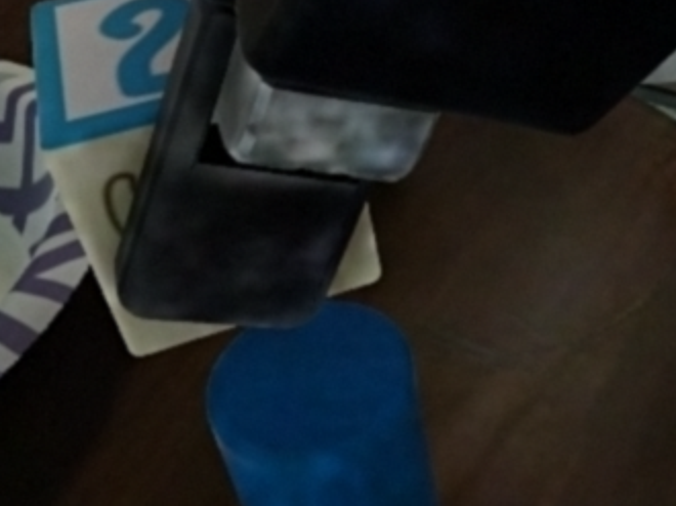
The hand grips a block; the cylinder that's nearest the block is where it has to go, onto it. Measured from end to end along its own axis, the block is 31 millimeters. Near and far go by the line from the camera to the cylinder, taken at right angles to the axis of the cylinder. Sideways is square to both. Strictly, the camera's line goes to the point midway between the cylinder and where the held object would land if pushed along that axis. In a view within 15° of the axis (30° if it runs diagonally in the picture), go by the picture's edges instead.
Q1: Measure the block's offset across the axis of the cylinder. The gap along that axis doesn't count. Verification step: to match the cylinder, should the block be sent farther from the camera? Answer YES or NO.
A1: NO
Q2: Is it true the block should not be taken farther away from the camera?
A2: Yes
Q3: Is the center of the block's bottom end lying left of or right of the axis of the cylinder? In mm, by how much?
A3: 3.8 mm left
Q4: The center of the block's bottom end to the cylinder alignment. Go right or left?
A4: Right
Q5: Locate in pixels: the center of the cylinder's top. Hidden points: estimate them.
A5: (309, 373)
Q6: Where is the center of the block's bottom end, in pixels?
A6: (239, 240)
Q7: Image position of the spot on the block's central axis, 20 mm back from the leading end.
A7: (198, 114)
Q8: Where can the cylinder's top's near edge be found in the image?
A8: (334, 454)
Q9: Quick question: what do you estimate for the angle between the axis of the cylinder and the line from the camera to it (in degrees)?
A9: 42
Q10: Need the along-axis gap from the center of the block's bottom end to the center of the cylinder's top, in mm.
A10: 25.6
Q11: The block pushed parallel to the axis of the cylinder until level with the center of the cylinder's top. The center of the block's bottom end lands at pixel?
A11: (279, 372)
